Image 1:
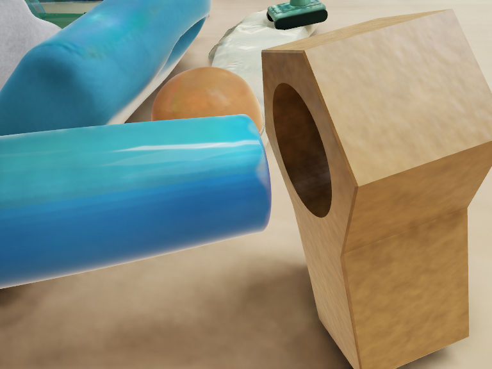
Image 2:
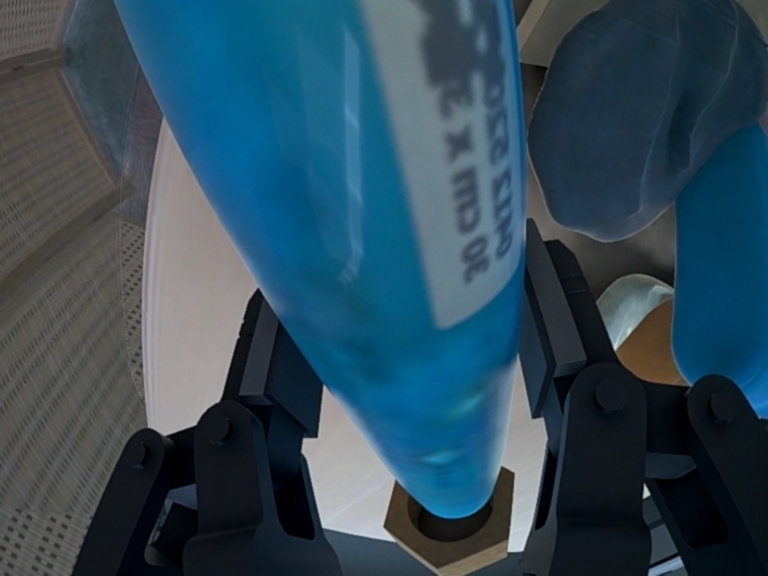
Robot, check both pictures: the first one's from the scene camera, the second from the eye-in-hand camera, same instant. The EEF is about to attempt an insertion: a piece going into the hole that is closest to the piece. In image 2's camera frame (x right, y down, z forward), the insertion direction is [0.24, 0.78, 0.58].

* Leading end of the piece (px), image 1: [252, 173]
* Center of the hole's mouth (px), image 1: [298, 151]
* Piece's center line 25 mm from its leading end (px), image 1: [184, 183]
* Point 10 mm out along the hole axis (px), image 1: [272, 160]
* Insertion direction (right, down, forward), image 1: [0.94, -0.31, 0.16]
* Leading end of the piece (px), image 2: [454, 479]
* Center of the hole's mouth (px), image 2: [450, 501]
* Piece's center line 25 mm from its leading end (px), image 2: [451, 468]
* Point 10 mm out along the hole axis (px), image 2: [448, 495]
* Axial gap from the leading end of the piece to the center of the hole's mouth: 17 mm
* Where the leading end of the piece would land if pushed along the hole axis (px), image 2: [457, 491]
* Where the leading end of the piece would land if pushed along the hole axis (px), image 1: [295, 159]
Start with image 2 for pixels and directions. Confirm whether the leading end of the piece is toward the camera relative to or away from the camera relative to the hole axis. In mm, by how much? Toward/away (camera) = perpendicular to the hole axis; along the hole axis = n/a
5 mm away
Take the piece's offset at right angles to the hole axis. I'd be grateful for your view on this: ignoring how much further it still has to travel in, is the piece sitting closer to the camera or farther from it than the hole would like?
farther
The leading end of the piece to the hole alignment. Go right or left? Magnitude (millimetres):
5 mm left
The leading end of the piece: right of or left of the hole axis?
Right
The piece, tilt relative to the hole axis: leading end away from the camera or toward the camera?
Away
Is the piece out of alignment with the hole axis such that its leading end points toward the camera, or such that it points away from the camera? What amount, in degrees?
10.1° away
